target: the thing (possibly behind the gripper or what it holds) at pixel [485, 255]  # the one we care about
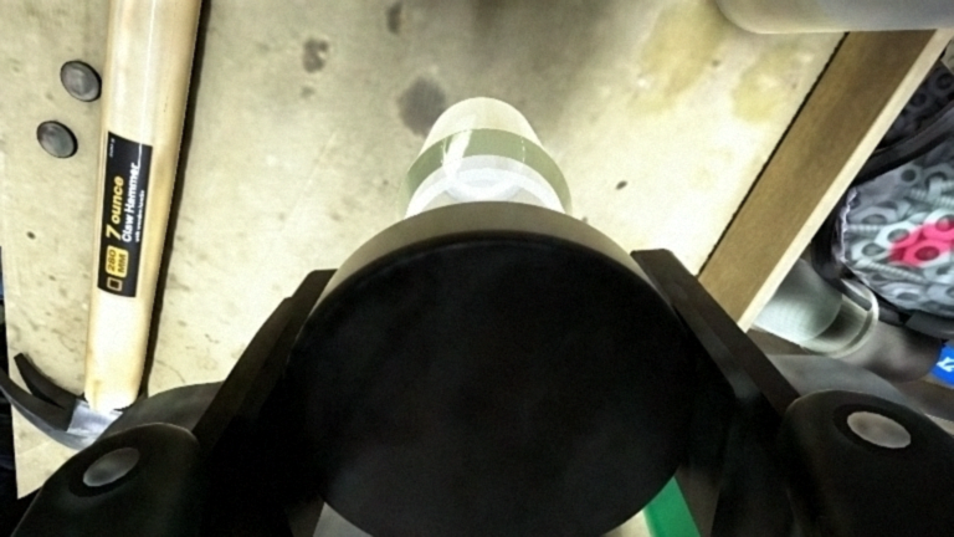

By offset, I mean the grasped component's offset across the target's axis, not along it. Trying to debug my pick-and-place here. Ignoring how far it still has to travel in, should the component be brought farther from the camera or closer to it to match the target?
Farther

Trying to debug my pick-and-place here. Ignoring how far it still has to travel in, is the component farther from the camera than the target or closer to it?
Closer

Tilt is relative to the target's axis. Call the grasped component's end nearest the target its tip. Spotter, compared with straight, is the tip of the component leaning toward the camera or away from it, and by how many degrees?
Away from the camera, 2°
